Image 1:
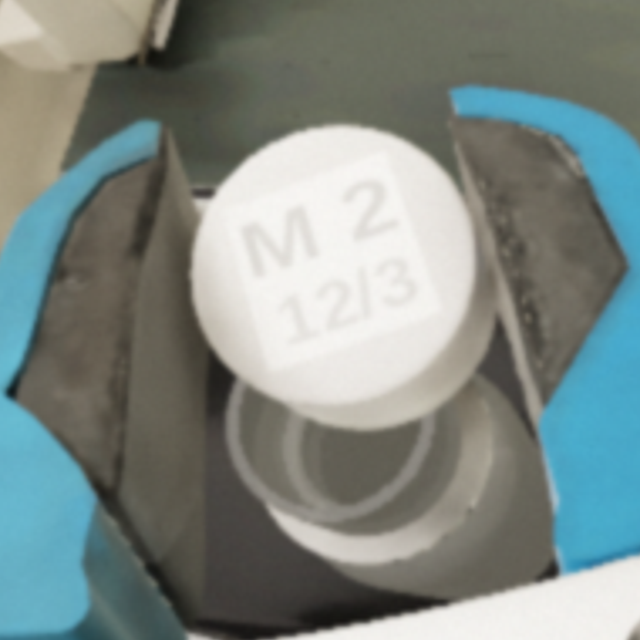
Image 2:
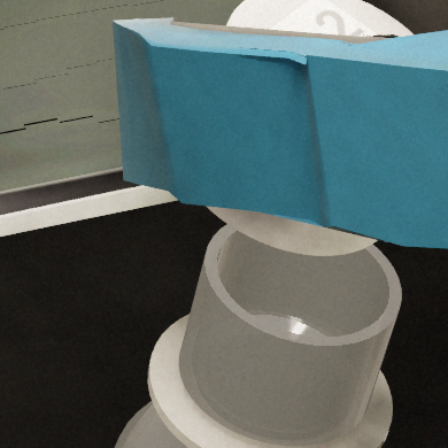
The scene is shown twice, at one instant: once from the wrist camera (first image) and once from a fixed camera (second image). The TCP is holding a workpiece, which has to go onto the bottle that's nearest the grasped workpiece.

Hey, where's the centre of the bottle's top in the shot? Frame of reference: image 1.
x=327, y=416
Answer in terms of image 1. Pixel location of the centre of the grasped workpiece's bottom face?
x=366, y=299
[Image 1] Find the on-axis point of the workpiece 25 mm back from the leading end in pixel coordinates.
x=331, y=263
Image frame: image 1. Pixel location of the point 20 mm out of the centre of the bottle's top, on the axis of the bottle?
x=288, y=388
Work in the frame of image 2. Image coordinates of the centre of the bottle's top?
x=303, y=276
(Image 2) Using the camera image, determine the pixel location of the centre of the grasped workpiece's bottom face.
x=285, y=171
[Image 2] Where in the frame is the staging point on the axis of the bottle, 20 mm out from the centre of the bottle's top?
x=328, y=188
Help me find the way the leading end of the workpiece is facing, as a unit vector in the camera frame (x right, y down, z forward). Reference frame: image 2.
[-0.30, 0.71, 0.64]
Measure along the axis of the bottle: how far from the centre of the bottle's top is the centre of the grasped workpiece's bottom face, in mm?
8.1 mm
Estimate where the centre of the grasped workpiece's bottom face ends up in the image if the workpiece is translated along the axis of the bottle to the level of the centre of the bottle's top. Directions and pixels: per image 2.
x=276, y=206
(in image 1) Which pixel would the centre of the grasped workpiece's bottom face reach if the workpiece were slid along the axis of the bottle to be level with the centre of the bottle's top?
x=378, y=314
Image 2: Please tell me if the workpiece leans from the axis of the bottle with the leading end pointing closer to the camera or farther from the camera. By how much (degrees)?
Farther, 1 deg
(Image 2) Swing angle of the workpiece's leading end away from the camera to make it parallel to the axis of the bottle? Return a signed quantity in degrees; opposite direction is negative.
-1
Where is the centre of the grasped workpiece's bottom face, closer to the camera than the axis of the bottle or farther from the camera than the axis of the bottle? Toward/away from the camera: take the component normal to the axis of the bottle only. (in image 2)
Farther
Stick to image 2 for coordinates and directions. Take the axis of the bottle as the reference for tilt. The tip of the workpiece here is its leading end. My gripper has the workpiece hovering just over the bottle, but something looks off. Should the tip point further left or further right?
Further right.
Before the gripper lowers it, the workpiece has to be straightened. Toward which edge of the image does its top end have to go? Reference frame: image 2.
Left
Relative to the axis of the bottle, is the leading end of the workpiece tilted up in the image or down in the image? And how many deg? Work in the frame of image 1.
Up, 7 deg
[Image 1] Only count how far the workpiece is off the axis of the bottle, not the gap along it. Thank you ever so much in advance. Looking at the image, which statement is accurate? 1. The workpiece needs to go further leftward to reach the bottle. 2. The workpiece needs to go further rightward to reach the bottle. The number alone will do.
1
